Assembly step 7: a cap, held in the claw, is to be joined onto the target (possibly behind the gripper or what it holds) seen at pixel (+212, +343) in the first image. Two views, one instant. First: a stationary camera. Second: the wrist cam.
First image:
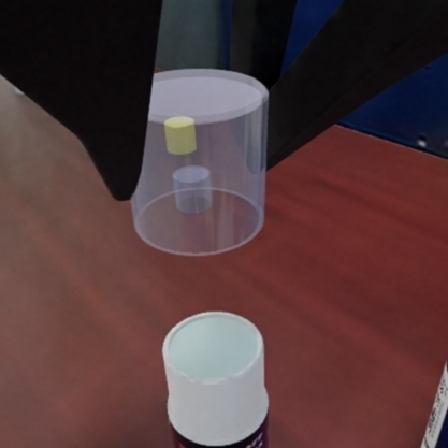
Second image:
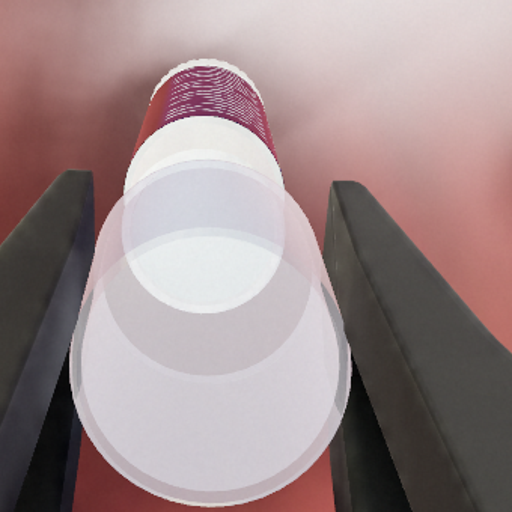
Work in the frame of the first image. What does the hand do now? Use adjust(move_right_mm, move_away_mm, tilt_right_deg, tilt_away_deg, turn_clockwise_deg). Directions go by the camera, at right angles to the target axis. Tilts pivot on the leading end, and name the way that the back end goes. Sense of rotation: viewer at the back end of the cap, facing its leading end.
adjust(0.6, -4.0, -2, 2, 0)
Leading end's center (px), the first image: (199, 218)
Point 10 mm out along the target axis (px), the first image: (210, 309)
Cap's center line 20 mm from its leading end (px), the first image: (193, 118)
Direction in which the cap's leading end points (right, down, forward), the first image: [0.02, 0.80, 0.59]
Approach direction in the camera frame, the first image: [0.05, 0.82, 0.57]
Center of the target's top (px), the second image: (203, 232)
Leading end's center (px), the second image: (206, 271)
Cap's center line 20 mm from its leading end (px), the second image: (209, 348)
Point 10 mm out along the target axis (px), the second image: (202, 253)
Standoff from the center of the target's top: 3.0 cm
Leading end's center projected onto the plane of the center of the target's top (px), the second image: (207, 202)
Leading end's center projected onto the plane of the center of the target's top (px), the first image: (209, 331)
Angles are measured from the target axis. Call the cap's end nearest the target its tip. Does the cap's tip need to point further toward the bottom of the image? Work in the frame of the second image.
Yes
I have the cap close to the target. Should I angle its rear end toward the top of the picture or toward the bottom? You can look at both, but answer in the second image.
Top
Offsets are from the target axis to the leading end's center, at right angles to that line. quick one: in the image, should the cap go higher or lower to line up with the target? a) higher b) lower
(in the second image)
b
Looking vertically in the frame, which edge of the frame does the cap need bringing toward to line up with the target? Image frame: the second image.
The bottom edge
